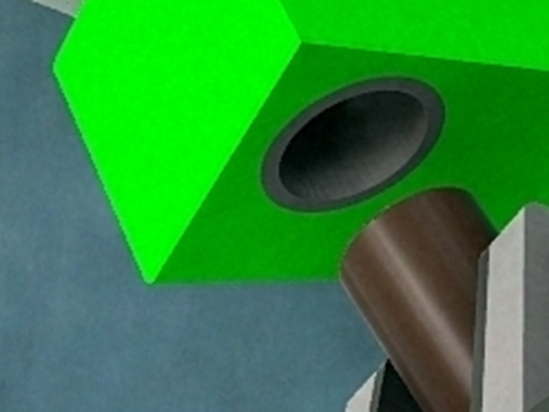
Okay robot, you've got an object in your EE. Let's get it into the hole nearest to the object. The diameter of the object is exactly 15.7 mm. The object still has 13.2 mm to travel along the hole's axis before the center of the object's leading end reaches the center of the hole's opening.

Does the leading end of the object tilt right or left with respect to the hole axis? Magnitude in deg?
Left, 4.3 deg
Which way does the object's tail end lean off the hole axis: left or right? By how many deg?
Right, 4.3 deg
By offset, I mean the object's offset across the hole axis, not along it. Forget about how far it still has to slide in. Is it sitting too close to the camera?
Yes
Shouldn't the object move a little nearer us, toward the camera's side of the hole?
No
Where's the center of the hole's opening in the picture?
[354, 147]
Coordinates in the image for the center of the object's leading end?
[408, 240]
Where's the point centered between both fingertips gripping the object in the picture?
[522, 391]
